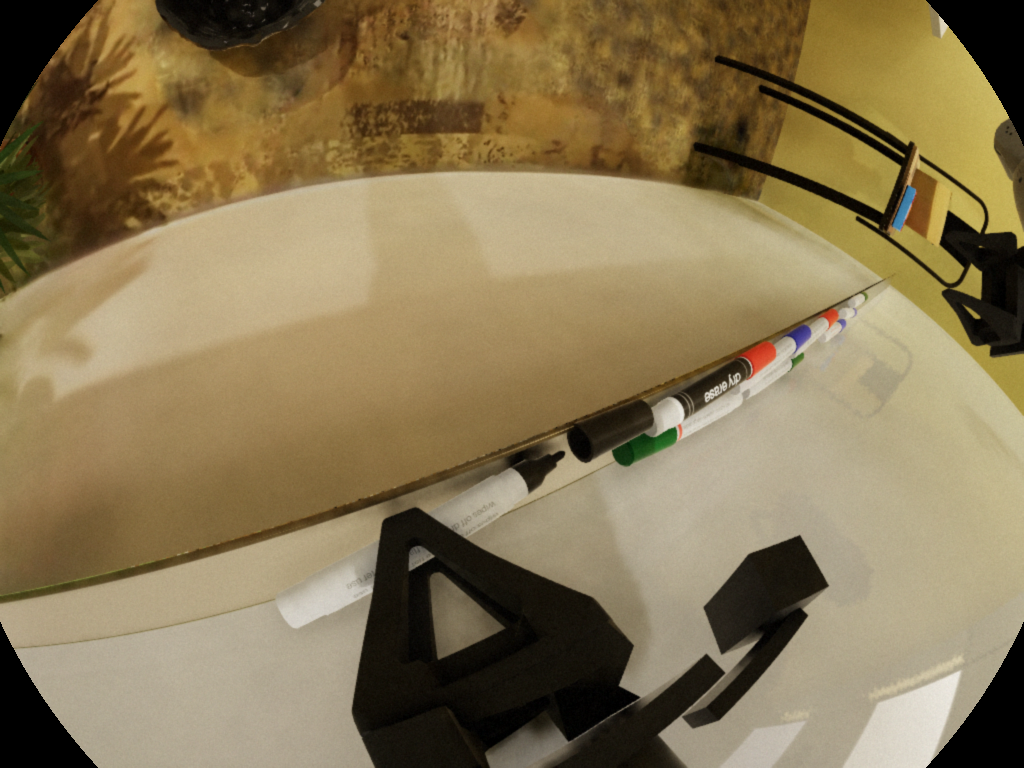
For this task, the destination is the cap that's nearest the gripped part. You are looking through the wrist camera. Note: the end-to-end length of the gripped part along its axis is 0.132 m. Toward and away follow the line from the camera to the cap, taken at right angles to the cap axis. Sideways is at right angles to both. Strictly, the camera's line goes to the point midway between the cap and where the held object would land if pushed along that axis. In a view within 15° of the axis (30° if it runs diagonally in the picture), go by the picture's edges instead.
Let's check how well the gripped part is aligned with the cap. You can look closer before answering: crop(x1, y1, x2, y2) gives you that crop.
crop(480, 390, 600, 510)
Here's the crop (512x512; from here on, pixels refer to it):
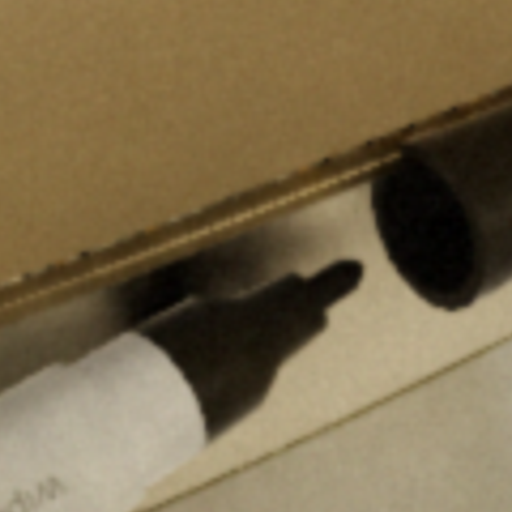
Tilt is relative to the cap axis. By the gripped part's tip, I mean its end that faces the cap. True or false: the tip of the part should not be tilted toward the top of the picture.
True
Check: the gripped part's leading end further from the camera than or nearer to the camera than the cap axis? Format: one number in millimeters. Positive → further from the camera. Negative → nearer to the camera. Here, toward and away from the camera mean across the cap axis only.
12.7
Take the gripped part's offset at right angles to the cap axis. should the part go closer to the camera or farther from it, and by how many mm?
closer to the camera, 12.7 mm
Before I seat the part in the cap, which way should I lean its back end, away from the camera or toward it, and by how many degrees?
Away from the camera, by 2.1 degrees.
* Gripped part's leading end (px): [359, 266]
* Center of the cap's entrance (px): [426, 227]
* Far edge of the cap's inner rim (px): [391, 243]
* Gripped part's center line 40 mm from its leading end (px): [51, 461]
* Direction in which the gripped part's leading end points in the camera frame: [0.78, -0.37, 0.50]
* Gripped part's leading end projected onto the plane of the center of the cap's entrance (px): [369, 262]
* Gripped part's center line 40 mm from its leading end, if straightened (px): [20, 409]
